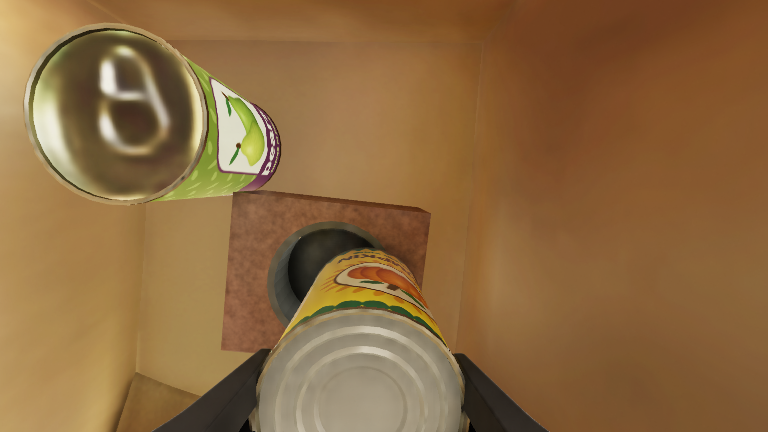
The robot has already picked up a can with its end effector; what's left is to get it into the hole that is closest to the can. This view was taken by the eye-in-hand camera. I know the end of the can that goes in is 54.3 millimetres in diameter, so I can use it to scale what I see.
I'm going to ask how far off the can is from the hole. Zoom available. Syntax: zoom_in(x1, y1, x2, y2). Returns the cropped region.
zoom_in(170, 82, 520, 432)
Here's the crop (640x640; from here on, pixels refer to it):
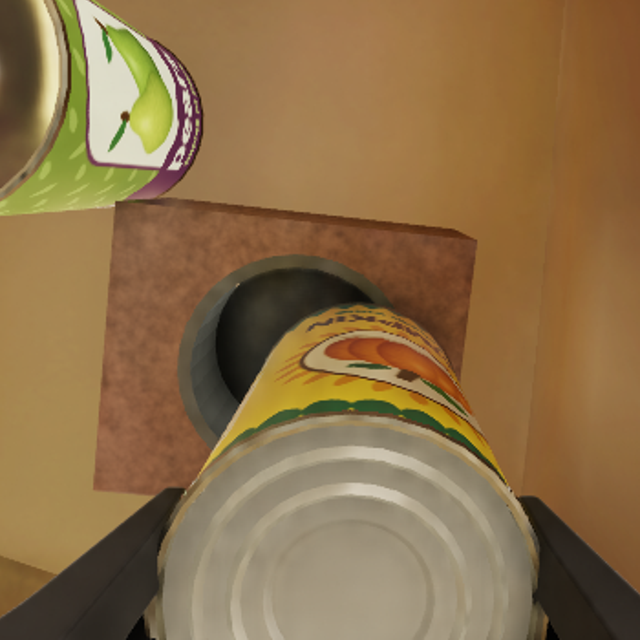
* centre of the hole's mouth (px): (295, 370)
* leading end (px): (357, 401)
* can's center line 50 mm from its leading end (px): (354, 484)
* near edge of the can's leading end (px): (377, 303)
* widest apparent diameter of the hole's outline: 210 px
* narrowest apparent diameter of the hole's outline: 202 px
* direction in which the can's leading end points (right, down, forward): [-0.04, -0.08, 1.00]
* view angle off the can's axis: 18°
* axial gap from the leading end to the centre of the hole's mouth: 0.9 mm
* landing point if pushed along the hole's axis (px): (357, 400)
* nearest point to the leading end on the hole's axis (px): (295, 371)
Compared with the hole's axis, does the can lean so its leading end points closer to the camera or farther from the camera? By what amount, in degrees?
0°
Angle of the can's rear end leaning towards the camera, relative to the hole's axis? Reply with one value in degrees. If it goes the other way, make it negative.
0
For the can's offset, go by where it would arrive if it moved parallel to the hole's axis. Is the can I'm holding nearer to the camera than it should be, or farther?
It's farther than it should be.
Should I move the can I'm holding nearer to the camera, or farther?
I should move it nearer.
